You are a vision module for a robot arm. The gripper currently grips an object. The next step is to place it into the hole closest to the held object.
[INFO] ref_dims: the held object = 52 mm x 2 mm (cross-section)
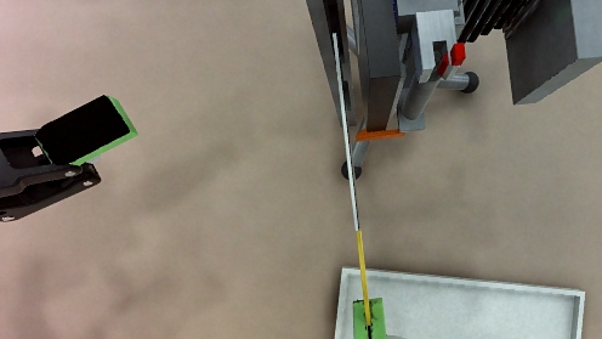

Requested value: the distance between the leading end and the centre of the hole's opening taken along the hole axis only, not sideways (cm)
1.48 cm
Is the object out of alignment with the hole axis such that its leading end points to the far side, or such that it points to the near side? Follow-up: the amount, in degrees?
Far side, 1°
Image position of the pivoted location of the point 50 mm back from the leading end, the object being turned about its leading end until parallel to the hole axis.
(351, 159)
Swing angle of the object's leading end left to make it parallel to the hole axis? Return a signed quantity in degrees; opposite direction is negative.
1
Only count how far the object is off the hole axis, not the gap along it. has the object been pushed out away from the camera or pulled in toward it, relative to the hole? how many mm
pushed out away from the camera, 1.8 mm
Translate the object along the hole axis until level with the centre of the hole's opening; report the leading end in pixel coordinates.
(336, 37)
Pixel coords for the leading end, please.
(339, 65)
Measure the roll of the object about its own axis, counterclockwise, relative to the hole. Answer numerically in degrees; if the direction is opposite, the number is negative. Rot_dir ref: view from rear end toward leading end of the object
-1
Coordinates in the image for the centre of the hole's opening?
(335, 35)
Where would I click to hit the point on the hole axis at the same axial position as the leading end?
(339, 63)
